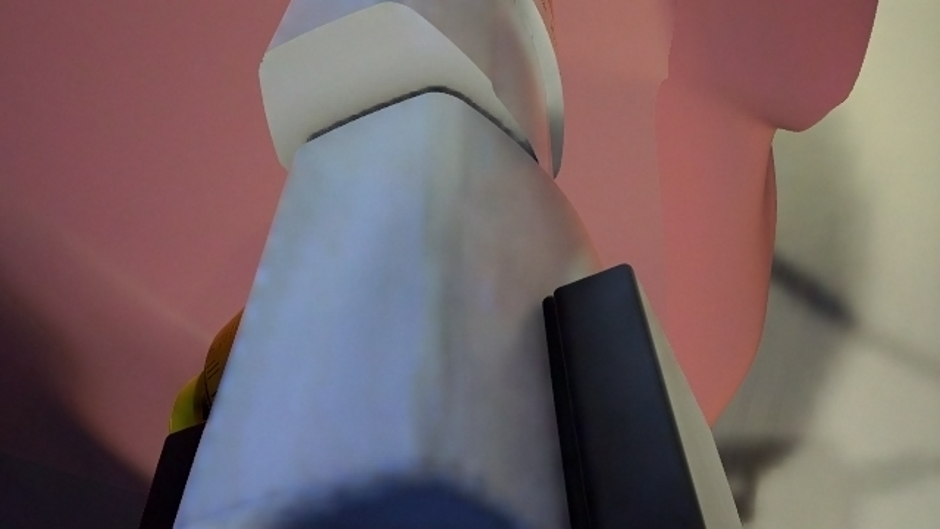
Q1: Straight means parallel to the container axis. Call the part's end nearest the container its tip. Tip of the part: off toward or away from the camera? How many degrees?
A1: Away, 2.8°
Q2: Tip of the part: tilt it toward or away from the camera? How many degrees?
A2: Toward, 2.8°
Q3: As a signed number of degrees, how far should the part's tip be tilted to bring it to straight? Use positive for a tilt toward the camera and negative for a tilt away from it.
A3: +2.8°
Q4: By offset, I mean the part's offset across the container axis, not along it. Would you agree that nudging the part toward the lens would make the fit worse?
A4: No
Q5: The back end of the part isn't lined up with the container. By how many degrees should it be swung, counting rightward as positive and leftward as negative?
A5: -2.2°
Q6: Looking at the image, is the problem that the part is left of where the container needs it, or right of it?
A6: It's right of it.
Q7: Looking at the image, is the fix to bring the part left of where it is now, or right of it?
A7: The fix is to bring it left.
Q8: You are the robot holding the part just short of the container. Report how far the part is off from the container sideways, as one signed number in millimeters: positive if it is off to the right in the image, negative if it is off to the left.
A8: +6 mm
